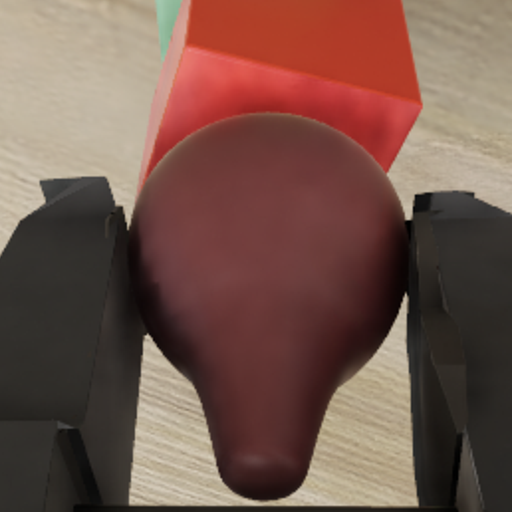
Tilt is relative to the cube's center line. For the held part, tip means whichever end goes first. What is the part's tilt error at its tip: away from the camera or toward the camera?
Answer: The tip is off by 3° toward the camera.
